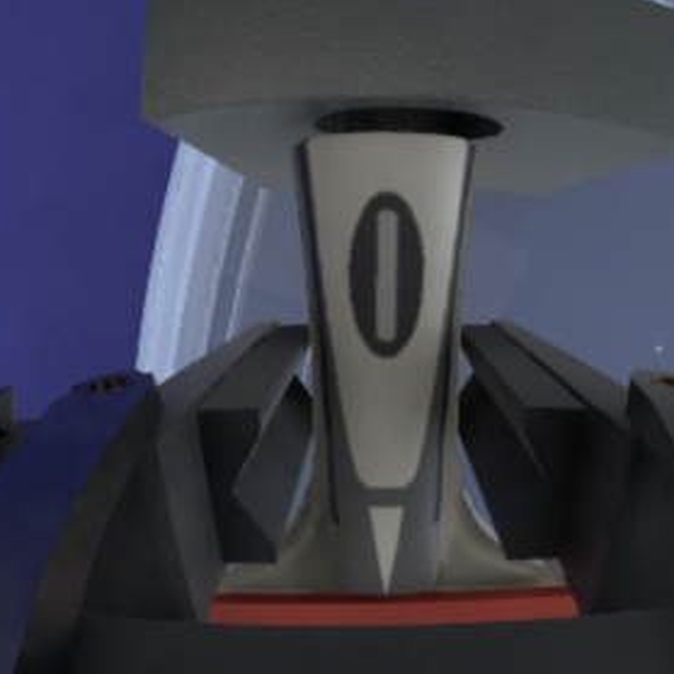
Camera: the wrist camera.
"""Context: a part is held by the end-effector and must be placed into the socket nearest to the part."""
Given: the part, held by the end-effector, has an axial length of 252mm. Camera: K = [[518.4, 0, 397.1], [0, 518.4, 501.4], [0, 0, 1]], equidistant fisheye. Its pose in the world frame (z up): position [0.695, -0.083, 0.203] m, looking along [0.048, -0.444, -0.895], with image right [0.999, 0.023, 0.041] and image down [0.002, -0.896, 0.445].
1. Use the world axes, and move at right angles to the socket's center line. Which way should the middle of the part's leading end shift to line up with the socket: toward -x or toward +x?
+x
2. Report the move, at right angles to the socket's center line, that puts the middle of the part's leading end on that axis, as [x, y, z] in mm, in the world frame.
[4.3, 0.0, -2.4]
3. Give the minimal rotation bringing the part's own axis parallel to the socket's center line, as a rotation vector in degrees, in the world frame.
[-3, 0, 0]
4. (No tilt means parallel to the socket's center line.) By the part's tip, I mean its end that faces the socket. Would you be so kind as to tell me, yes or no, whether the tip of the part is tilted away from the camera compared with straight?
No
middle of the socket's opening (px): (408, 125)
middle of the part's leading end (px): (386, 142)
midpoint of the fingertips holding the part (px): (384, 371)
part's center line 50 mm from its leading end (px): (385, 390)
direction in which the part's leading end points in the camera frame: [0.01, -0.87, -0.50]
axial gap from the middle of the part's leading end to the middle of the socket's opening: 4.4 mm
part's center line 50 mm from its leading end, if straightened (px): (383, 394)
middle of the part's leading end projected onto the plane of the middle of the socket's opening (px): (386, 121)
